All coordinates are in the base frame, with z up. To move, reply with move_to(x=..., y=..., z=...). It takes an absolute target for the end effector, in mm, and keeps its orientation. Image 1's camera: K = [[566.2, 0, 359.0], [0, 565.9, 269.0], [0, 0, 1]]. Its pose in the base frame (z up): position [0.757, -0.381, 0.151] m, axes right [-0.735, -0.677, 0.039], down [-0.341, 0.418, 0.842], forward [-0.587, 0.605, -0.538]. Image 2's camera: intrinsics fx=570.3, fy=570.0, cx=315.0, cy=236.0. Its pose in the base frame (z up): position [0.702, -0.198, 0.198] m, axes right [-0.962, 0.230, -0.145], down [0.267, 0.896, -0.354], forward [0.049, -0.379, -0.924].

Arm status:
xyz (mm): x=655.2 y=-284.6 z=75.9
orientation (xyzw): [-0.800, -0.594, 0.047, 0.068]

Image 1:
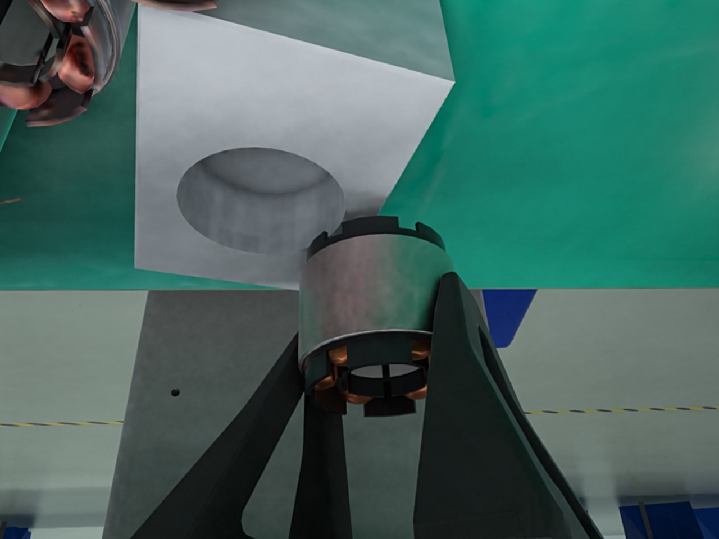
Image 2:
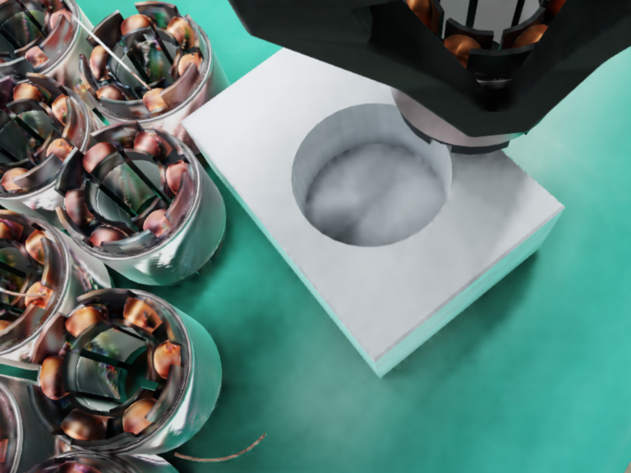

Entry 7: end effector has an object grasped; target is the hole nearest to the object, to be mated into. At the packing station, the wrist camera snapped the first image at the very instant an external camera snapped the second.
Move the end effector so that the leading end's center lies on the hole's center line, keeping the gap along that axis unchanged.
move_to(x=687.6, y=-273.3, z=75.9)

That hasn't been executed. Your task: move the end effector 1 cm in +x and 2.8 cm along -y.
move_to(x=665.2, y=-312.6, z=75.9)
